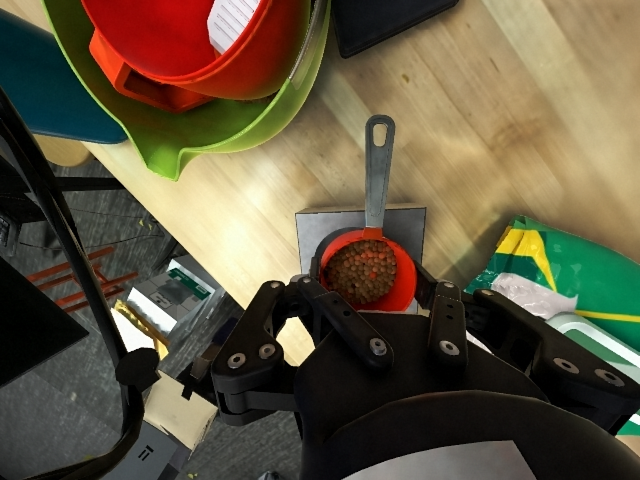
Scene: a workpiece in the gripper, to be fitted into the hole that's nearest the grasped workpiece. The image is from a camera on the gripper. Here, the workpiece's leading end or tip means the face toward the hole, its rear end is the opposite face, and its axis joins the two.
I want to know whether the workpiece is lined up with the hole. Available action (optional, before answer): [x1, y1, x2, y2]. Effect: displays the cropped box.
[270, 180, 440, 350]
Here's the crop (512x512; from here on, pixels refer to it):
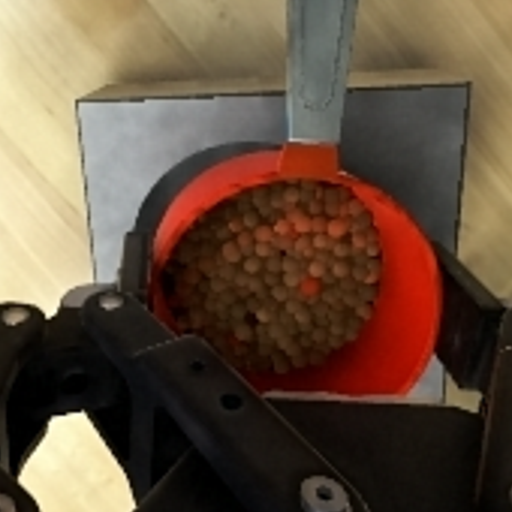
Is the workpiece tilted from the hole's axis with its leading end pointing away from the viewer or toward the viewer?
away
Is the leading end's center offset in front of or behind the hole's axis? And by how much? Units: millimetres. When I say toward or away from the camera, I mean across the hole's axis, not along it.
in front, 2.6 mm
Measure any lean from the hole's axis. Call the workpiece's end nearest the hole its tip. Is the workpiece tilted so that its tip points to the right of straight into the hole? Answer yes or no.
no
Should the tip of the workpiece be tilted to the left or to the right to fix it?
The tip should be tilted to the right.
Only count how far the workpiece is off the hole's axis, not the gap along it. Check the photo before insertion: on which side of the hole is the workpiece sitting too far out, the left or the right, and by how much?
The right, 6.1 mm
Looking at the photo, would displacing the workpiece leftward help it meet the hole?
Yes
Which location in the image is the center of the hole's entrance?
[249, 259]
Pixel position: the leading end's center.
[268, 267]
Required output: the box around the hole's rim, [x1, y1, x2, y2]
[132, 141, 377, 363]
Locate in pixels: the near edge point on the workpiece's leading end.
[269, 150]
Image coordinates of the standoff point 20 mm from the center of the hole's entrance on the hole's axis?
[247, 287]
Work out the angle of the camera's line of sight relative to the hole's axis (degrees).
24°
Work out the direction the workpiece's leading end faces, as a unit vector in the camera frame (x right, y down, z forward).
[0.01, -0.20, 0.98]
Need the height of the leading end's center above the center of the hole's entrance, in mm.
10.8 mm
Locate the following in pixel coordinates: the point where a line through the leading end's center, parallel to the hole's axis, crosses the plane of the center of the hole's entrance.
[268, 252]
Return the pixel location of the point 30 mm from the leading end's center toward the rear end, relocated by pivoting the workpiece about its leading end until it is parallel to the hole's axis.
[269, 317]
